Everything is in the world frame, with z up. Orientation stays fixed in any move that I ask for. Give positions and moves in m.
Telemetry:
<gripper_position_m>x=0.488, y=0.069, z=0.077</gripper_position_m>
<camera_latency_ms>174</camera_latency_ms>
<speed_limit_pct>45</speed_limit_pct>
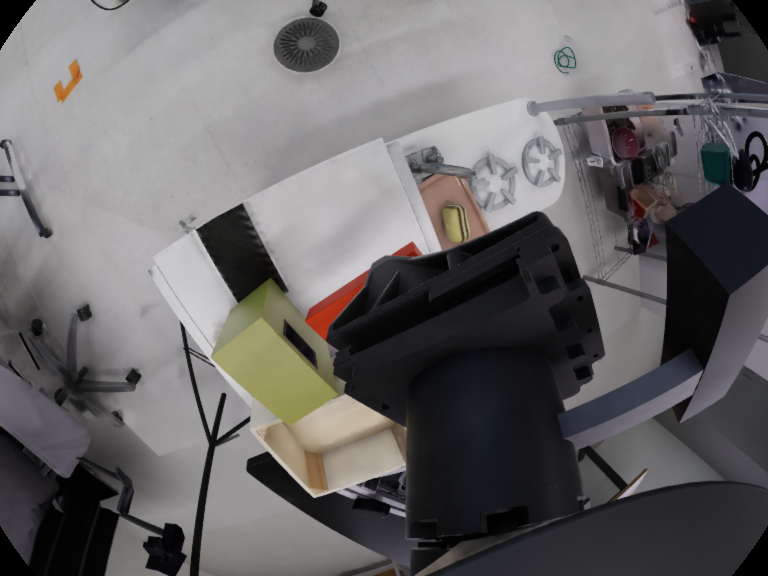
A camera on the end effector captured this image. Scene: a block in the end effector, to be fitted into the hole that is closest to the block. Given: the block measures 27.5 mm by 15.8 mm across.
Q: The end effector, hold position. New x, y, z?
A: x=0.488, y=0.069, z=0.077
